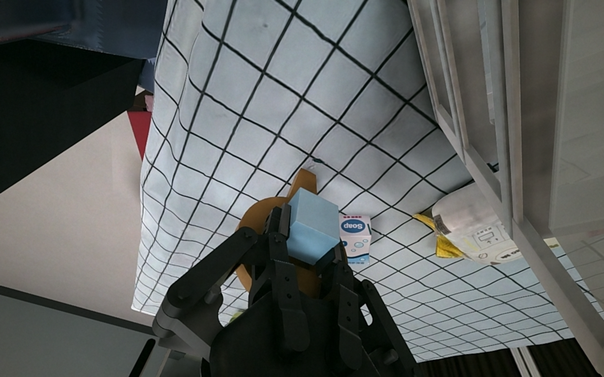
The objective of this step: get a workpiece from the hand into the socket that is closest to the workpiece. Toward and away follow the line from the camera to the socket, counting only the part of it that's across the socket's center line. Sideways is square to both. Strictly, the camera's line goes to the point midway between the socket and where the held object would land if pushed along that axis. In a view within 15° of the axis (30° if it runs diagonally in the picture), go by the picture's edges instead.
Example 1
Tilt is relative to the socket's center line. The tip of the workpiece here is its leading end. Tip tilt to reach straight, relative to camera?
3.3° away from the camera.
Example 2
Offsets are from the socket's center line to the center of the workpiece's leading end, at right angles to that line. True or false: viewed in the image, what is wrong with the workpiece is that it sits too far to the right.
False
